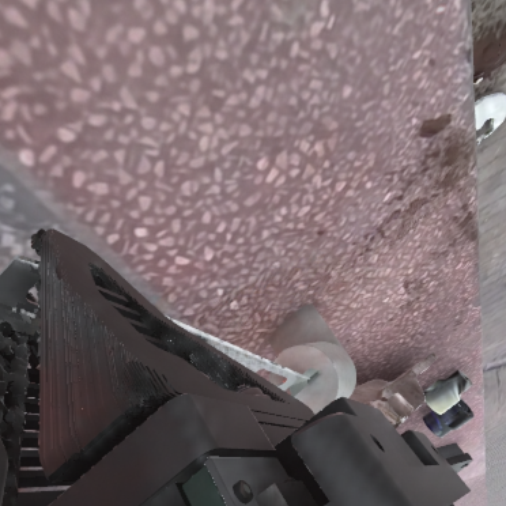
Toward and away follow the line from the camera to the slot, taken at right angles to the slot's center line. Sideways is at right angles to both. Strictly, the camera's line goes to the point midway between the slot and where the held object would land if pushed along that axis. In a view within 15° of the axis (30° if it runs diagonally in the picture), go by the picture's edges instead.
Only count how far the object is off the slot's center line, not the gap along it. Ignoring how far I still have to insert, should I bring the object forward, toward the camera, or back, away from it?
I should bring it forward.

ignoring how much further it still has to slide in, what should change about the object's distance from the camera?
make it closer

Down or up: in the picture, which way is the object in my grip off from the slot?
down

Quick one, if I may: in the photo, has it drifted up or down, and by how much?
Down, 1.7 mm

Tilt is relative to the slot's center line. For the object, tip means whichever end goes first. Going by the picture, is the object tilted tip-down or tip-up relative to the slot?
tip-down

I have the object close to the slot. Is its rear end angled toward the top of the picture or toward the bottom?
Top
